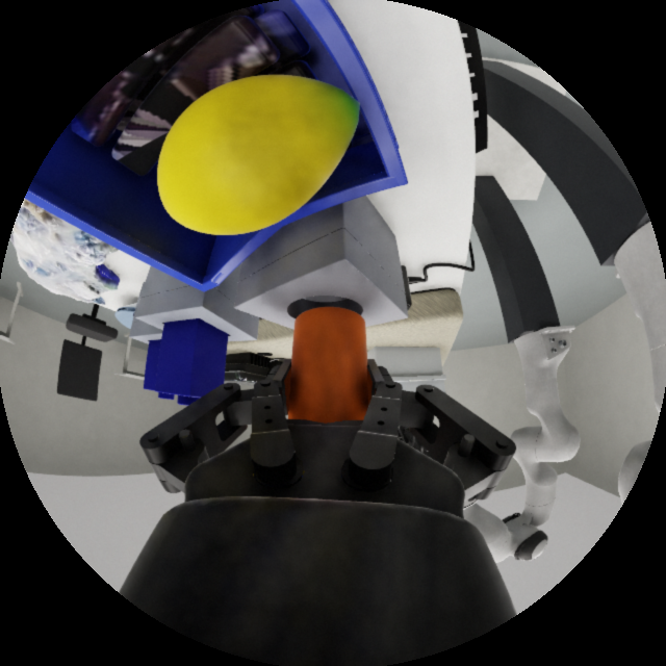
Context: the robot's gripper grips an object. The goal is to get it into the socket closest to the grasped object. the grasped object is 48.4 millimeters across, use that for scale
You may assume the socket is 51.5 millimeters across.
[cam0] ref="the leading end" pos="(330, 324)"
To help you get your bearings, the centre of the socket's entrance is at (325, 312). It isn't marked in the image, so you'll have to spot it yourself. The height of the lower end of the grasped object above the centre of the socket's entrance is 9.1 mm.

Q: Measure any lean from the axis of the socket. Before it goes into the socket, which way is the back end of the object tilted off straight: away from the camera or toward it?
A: The back end is tilted 8° toward the camera.
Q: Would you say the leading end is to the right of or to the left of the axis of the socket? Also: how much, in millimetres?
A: right, 3.5 mm
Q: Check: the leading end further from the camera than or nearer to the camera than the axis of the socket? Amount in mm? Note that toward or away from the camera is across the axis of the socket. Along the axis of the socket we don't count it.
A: further, 0.1 mm
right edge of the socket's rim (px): (362, 312)
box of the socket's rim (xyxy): [287, 295, 362, 324]
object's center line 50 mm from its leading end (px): (329, 398)
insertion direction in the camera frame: [-0.01, -0.96, 0.29]
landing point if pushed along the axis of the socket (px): (330, 312)
